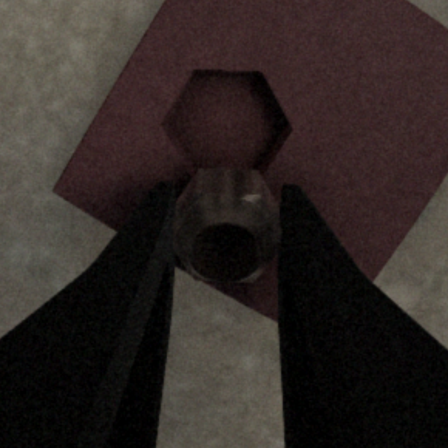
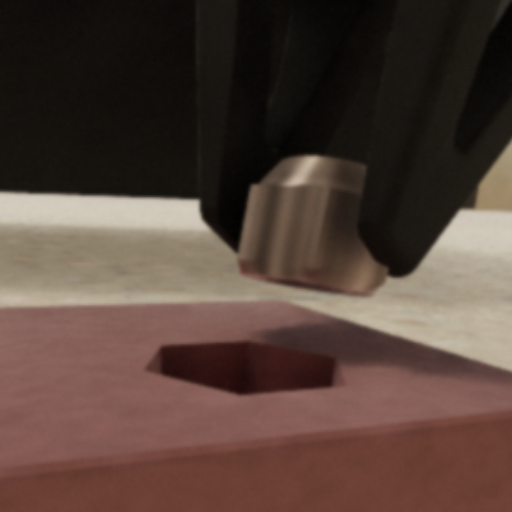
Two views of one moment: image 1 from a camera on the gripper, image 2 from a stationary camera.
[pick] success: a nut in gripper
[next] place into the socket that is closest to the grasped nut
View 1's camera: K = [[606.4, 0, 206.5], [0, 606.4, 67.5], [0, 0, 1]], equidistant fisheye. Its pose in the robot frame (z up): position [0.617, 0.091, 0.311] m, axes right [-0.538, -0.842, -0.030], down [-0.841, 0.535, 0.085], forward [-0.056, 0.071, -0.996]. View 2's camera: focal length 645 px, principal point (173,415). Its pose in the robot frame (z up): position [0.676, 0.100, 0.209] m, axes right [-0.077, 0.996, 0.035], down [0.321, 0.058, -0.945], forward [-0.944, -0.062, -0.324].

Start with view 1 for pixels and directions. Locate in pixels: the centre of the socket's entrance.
(226,127)
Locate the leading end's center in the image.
(226,209)
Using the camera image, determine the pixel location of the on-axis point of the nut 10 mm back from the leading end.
(226,236)
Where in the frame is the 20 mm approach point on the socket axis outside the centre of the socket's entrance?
(227,148)
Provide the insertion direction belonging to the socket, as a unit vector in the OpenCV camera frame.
[0.03, -0.09, 1.00]
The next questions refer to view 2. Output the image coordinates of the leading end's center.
(305,285)
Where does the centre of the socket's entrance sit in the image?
(245,363)
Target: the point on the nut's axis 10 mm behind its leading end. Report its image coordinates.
(320,211)
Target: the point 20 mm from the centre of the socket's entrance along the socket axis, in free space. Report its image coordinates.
(257,194)
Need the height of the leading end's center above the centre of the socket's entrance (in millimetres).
8.4 mm
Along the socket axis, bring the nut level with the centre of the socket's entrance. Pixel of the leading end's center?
(299,345)
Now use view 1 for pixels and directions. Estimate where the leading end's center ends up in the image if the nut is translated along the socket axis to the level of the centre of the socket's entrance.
(226,196)
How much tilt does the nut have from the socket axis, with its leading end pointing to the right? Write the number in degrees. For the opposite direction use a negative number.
+1
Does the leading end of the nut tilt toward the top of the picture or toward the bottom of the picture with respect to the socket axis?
up
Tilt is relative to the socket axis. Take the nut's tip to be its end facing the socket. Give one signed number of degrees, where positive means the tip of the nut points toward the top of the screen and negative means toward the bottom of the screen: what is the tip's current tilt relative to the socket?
12
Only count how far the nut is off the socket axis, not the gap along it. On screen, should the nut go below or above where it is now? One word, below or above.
above
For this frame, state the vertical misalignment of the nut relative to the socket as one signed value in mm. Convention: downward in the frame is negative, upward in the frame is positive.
-14.9 mm
